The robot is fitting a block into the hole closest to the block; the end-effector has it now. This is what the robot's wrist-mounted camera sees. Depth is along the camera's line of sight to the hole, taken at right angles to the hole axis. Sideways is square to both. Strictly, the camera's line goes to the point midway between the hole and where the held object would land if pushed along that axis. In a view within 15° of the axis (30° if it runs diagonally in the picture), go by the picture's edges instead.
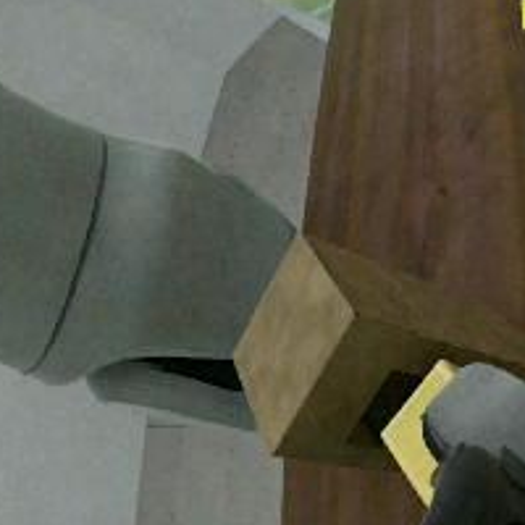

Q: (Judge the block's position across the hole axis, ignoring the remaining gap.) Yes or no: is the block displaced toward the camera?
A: Yes

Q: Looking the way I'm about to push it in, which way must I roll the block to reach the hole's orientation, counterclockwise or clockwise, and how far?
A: Counterclockwise, 8°.

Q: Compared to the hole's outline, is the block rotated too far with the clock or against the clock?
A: with

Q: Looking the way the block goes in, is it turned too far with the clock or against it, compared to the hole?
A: With it

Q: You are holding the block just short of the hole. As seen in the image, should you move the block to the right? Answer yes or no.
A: No

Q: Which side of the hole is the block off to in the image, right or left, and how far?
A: Right, 11.2 mm

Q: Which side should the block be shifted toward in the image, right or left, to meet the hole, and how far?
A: Left, 11.2 mm
